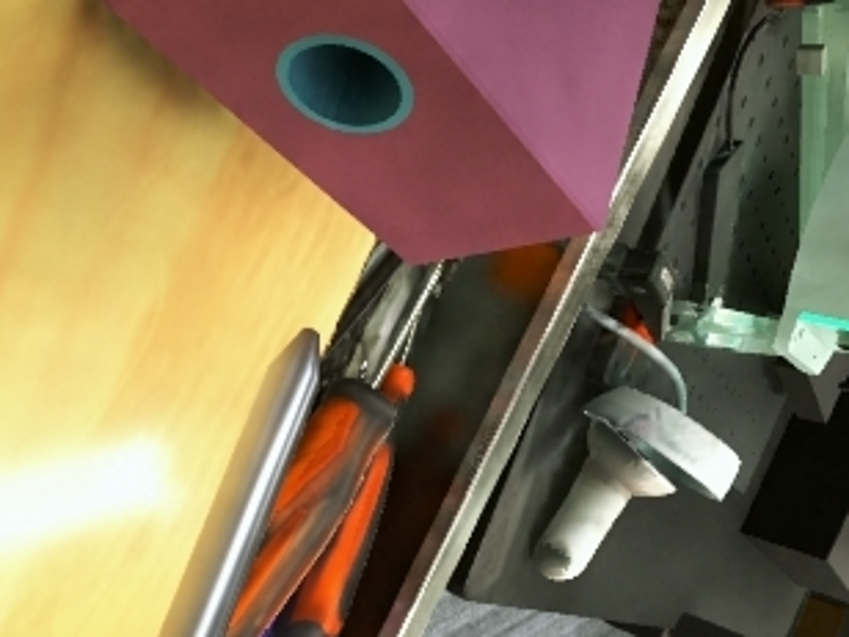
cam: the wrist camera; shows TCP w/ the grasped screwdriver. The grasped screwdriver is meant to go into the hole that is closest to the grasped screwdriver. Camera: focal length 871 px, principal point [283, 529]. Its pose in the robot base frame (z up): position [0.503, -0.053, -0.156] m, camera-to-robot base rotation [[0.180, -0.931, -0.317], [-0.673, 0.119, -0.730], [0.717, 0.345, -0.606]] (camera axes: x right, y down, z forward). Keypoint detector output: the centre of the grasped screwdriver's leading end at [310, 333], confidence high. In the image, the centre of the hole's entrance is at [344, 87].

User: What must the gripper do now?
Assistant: Tilt the grasped screwdriver's rear end 5 degrees right and 11 degrees away from the camera, pivoting on its leading end. Move the grasped screwdriver 3.1 mm left. Then slide it straight in.

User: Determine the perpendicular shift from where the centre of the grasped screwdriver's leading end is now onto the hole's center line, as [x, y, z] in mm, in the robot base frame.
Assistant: [0.7, 2.5, -1.9]

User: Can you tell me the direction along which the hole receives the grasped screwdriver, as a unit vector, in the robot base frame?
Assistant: [0.89, -0.41, -0.22]

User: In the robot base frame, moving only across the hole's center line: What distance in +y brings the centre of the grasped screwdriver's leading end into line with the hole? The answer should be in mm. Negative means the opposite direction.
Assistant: +2.5

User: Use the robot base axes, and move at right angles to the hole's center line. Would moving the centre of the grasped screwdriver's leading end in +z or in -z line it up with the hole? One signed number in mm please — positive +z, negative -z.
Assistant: -1.9

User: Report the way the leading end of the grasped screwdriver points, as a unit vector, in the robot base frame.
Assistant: [0.78, -0.57, -0.26]

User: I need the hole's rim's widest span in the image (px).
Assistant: 118

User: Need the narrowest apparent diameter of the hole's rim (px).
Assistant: 76

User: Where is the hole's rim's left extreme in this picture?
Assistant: [287, 68]

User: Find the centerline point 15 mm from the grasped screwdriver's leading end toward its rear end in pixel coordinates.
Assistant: [244, 497]

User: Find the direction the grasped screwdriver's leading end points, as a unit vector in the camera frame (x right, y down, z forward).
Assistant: [0.34, -0.88, 0.33]

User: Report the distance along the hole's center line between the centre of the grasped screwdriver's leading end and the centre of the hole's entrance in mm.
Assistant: 20.6 mm

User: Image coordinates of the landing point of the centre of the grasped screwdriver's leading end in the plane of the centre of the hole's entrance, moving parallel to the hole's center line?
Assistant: [378, 105]
